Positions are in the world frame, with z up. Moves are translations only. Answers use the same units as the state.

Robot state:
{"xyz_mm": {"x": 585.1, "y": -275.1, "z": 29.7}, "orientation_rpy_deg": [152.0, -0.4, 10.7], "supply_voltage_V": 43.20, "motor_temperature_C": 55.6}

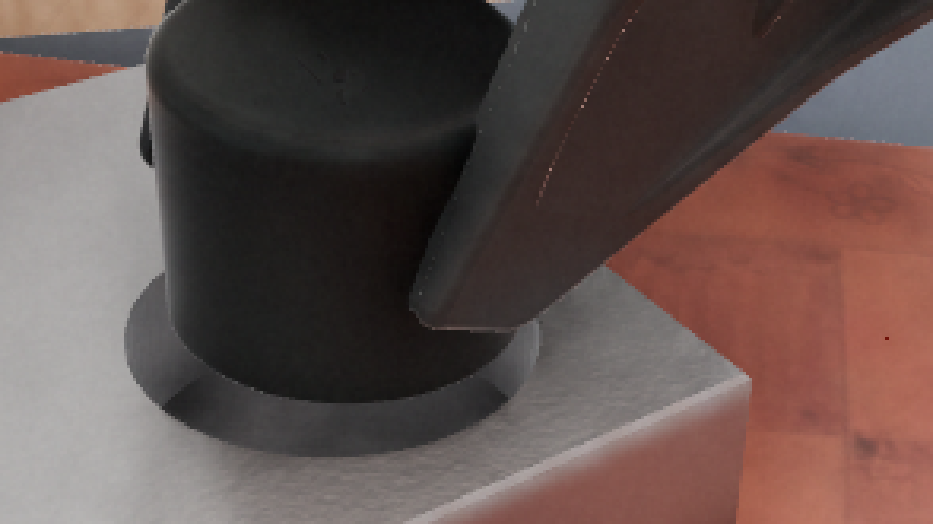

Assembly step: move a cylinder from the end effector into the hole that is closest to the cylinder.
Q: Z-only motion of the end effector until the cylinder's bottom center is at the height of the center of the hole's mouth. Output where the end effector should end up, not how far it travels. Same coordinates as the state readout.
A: {"x": 585.1, "y": -275.1, "z": 27.7}
